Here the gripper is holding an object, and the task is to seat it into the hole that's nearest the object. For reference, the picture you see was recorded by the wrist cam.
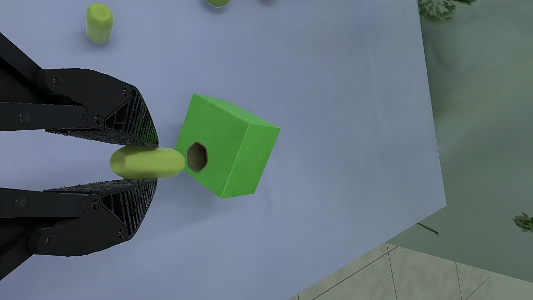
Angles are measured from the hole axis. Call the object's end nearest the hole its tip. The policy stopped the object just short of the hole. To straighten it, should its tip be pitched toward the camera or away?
Its tip should be pitched toward the camera.
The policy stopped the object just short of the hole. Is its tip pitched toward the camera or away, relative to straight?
Its tip is pitched away from the camera.
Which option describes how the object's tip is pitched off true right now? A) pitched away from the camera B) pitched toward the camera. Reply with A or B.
A
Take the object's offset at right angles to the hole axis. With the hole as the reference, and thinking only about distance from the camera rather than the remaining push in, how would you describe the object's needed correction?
Further from the camera
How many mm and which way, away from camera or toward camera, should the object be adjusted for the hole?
7.3 mm away from the camera.
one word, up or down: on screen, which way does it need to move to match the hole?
up
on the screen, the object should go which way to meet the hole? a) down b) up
b
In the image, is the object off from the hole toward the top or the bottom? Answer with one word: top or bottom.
bottom
